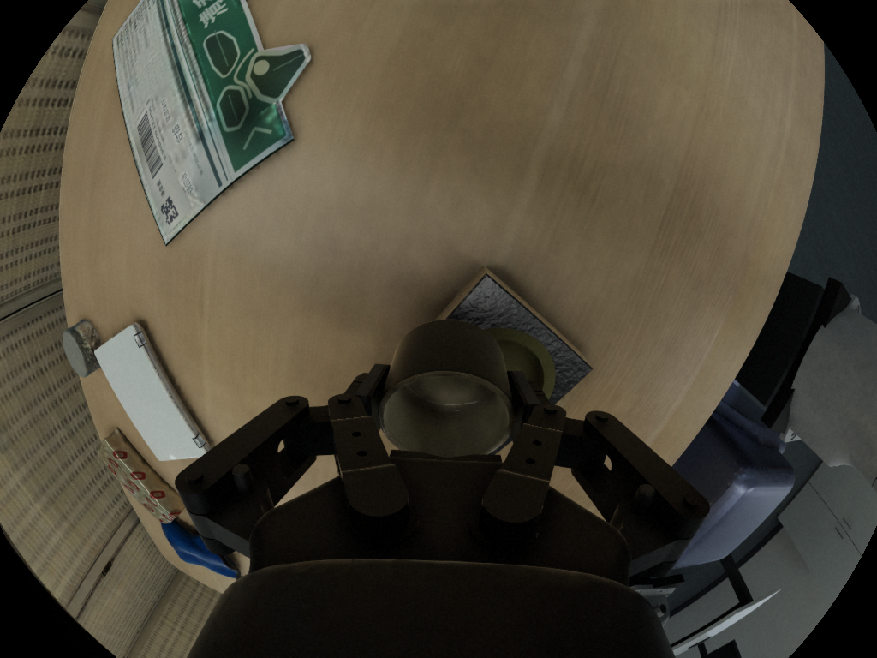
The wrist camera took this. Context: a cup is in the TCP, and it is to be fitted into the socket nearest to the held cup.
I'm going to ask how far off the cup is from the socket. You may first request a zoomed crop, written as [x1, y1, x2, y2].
[260, 170, 590, 500]
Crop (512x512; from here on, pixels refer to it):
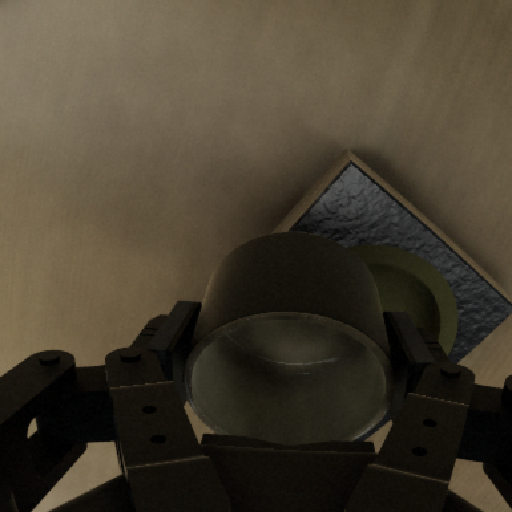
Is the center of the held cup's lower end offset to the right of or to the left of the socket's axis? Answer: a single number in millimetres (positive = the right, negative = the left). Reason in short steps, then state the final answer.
Leading end at (292, 304), socket at (365, 332)
Gap along the axis ≈ 20.2 mm
Pushed straight in, it lands at (293, 276)
Its miss has a component of 67.0 px to the left
Scale that way ≈ 2.73 px/mm
Offset = 67.0 / 2.73 = 24.5 mm
Final answer: -24.5
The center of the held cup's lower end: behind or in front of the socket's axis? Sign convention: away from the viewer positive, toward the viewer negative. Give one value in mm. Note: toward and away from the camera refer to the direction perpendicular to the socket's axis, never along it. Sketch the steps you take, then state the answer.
Leading end at (292, 304), socket at (365, 332)
Gap along the axis ≈ 20.2 mm
Pushed straight in, it lands at (293, 276)
Its miss has a component of 62.3 px toward the viewer
Scale that way ≈ 2.37 px/mm
Offset = 62.3 / 2.37 = 26.3 mm
Final answer: -26.3
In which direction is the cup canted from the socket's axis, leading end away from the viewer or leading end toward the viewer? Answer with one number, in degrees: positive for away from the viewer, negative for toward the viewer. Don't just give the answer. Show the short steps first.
Leading end at (292, 304)
30 mm back along its center line: (289, 371)
If it were straight, that would be at (289, 358)
The difference has a component of 13.9 px away from the viewer
At about 2.95 px/mm, that's 13.9 / 2.95 = 4.7 mm
Its tail end leans asin(4.7 / 30) = 9° that way, so its leading end points toward the viewer
Final answer: -9
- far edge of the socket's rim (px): (368, 391)
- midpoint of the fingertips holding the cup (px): (290, 339)
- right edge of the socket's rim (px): (440, 324)
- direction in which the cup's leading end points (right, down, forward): [0.05, -0.53, 0.85]
